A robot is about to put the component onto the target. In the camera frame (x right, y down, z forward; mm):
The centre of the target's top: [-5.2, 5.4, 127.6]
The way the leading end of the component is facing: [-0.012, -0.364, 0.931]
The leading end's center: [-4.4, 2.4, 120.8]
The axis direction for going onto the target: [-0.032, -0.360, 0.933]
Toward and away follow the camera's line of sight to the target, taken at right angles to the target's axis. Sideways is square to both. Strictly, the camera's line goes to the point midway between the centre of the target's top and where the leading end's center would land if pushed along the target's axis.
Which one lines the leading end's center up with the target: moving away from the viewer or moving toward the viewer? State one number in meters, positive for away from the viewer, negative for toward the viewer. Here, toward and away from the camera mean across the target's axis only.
0.0053
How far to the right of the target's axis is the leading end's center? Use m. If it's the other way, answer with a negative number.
0.0005
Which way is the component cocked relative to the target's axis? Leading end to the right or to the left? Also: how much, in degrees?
1° right
